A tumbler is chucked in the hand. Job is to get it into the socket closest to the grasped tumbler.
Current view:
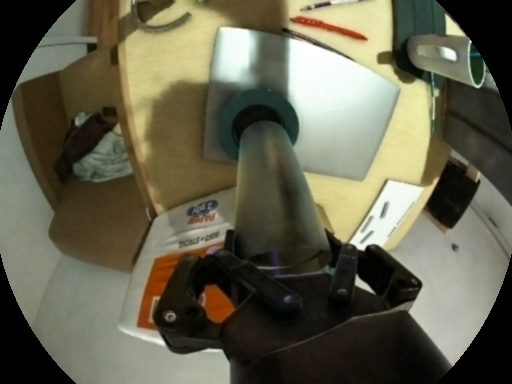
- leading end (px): (264, 141)
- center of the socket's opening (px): (258, 130)
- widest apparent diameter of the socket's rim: 50 px
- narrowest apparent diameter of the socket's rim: 46 px
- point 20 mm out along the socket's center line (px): (259, 134)
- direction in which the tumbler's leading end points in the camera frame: [-0.05, -0.72, 0.69]

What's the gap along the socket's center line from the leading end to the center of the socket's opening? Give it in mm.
Hard to tell at this size: probably 0 to 28 mm. A closer look would settle it.
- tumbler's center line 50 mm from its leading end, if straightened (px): (268, 156)
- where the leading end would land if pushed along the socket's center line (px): (263, 140)

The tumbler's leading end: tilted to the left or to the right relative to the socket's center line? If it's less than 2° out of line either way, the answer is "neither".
right

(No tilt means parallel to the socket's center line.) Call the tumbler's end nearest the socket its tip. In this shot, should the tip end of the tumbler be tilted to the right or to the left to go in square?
It should be tilted to the left.

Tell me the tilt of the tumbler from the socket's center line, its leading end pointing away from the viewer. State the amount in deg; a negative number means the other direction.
-9

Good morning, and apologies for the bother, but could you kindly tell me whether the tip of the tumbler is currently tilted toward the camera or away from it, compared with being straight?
Toward

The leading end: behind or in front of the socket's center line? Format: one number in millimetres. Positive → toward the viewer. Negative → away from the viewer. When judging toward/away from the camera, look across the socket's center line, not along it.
-17.4

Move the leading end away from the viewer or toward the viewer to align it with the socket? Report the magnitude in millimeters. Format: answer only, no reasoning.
toward, 17.4 mm
